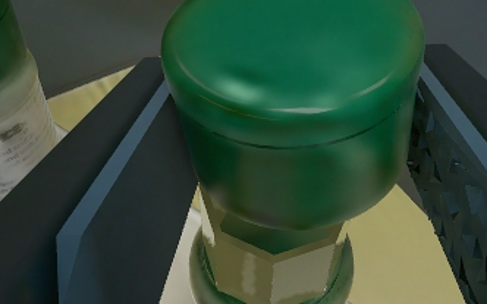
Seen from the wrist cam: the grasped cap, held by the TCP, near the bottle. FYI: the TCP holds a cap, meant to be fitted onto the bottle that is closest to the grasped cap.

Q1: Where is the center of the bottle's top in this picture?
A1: [277, 188]
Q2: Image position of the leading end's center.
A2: [299, 137]
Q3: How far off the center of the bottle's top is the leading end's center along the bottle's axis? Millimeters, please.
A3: 17.1 mm
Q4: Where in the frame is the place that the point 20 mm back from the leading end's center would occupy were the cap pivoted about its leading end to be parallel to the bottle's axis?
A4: [309, 42]
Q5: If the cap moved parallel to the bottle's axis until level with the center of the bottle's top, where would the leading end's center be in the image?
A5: [292, 197]
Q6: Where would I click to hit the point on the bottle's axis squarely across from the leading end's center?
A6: [282, 128]
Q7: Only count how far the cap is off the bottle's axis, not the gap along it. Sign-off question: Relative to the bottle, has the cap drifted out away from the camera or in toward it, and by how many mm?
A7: In toward the camera, 1.6 mm
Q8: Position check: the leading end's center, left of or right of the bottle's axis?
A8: Right
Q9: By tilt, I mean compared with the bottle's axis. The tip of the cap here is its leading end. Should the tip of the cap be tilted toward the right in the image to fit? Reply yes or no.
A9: no
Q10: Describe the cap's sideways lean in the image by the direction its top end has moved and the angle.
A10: Left, 7°
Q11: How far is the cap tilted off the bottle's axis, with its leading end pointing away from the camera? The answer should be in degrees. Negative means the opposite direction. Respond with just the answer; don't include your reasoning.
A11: -1
